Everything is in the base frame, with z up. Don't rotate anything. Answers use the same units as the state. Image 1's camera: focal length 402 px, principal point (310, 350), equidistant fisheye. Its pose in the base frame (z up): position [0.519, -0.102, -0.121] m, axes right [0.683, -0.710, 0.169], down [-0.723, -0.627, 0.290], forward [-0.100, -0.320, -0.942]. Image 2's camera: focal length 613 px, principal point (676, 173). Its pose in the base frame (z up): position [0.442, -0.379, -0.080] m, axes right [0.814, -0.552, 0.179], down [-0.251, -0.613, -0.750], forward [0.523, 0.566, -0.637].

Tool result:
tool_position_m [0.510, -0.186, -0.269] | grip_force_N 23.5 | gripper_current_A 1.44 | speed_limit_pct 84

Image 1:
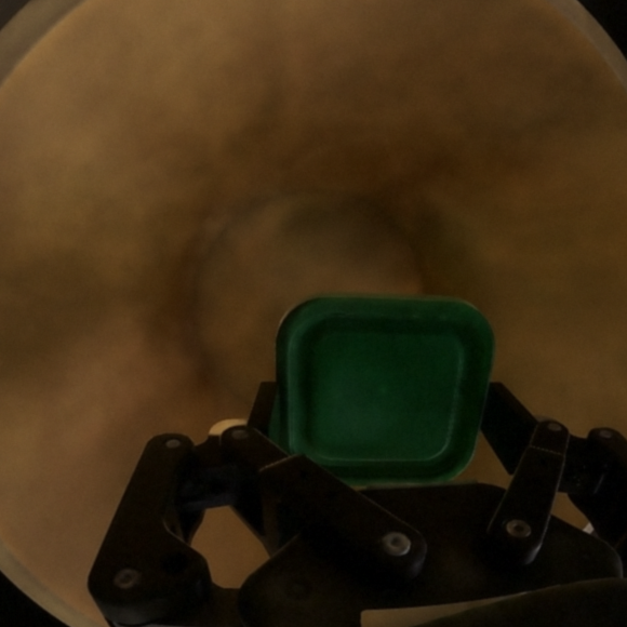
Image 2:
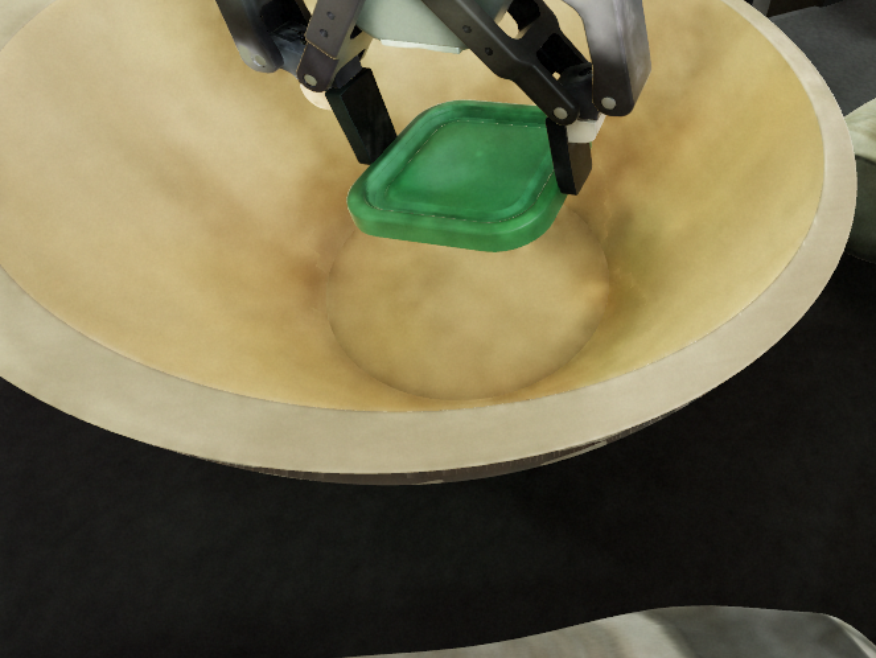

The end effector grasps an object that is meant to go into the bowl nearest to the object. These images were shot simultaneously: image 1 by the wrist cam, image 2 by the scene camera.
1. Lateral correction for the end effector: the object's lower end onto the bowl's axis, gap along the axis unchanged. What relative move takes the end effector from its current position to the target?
[0.005, 0.013, 0.000]
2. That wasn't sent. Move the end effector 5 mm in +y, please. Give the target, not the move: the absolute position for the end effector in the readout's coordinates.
[0.510, -0.181, -0.269]
